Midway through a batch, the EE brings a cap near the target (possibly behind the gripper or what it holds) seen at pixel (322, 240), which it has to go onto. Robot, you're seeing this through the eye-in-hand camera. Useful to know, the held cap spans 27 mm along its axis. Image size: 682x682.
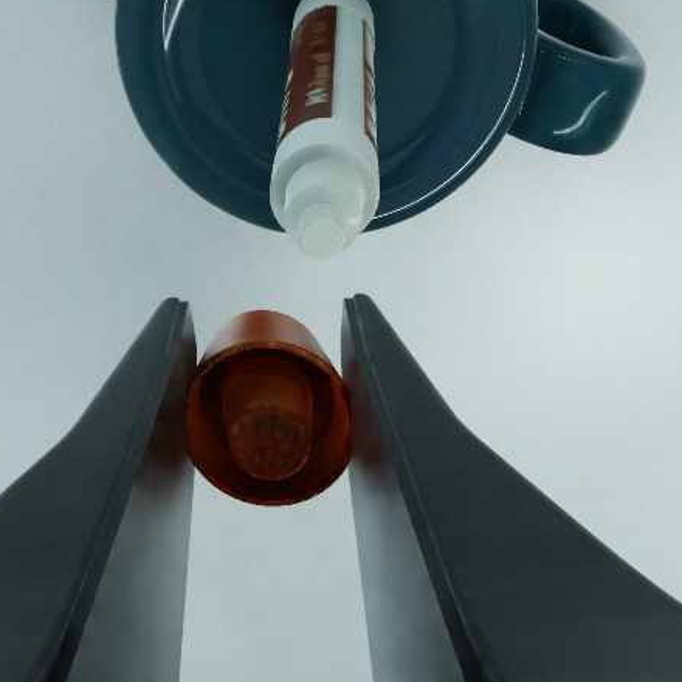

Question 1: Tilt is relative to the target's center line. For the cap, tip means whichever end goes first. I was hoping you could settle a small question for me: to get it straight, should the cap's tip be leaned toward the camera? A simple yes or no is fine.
Yes
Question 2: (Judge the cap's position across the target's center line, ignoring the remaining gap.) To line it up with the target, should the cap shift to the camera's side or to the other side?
the camera's side
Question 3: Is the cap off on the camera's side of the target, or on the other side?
the other side
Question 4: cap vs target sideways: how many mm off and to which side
7.8 mm, left
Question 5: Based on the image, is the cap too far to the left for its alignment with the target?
Yes
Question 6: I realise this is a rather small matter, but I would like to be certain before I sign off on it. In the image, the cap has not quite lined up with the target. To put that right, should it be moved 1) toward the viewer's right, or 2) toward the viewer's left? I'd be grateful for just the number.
1
